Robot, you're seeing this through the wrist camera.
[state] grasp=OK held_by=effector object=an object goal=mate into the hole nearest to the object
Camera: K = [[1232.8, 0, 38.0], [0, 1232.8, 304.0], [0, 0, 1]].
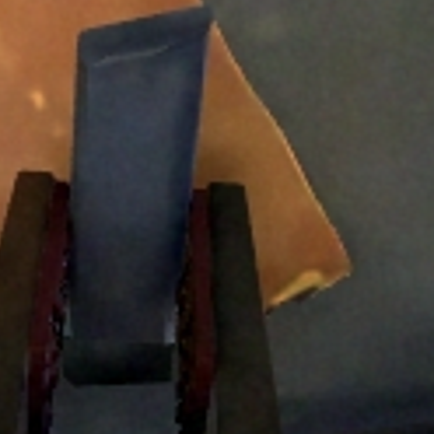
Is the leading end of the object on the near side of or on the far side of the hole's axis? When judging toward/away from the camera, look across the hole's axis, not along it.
far side
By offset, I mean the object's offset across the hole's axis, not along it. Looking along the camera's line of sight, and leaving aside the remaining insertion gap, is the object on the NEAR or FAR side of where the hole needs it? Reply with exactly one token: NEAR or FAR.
FAR
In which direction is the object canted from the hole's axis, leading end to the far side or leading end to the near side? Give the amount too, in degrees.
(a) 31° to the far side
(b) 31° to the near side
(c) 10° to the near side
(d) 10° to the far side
c
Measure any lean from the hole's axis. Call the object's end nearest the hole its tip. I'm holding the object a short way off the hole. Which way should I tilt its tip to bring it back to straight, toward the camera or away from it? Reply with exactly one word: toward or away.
away
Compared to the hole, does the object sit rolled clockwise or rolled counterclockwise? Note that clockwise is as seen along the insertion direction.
clockwise
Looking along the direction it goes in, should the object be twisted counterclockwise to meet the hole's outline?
Yes.
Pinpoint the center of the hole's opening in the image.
[120, 360]
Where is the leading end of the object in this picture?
[118, 331]
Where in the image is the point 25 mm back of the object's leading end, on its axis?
[130, 194]
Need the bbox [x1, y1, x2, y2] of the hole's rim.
[59, 334, 183, 387]
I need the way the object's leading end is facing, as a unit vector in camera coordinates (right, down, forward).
[-0.02, 0.78, 0.62]
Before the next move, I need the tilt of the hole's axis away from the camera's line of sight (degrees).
39
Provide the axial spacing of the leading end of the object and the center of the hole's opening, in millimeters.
3.1
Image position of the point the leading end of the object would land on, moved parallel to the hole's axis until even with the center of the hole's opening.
[117, 344]
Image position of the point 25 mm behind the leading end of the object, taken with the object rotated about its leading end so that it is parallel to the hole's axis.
[125, 213]
